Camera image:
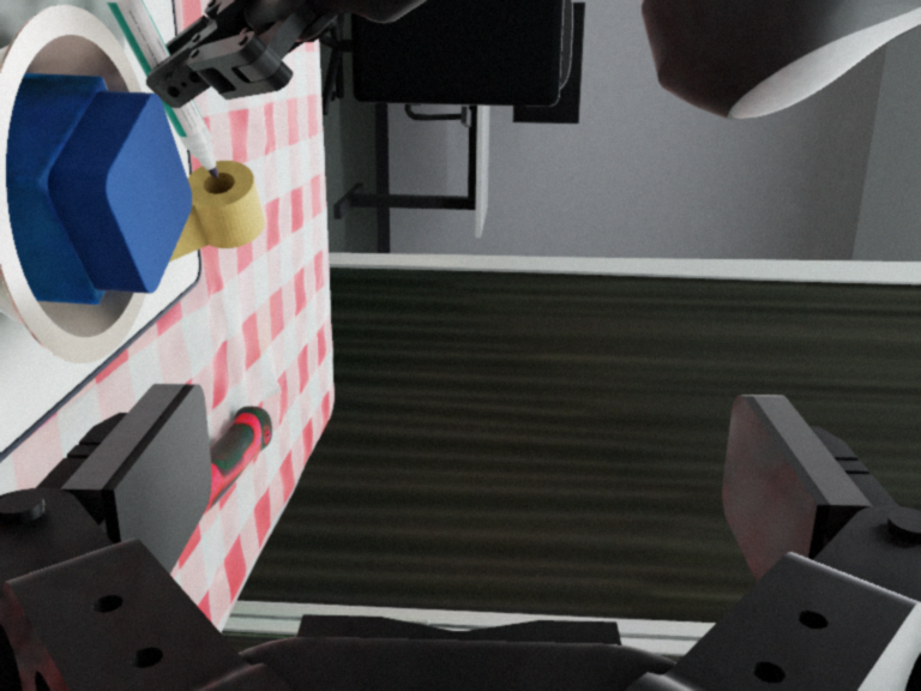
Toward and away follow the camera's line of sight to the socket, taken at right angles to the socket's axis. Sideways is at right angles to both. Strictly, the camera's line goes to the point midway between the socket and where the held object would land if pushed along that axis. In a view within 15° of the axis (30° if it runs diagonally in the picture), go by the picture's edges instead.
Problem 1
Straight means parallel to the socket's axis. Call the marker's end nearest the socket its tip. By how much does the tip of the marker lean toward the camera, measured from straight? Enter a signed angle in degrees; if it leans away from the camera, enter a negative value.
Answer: 5°
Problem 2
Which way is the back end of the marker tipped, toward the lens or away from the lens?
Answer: Away from the lens
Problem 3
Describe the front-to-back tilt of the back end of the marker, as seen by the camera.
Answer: Leaning away from the camera
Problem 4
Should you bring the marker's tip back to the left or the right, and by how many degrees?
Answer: The left, 8°
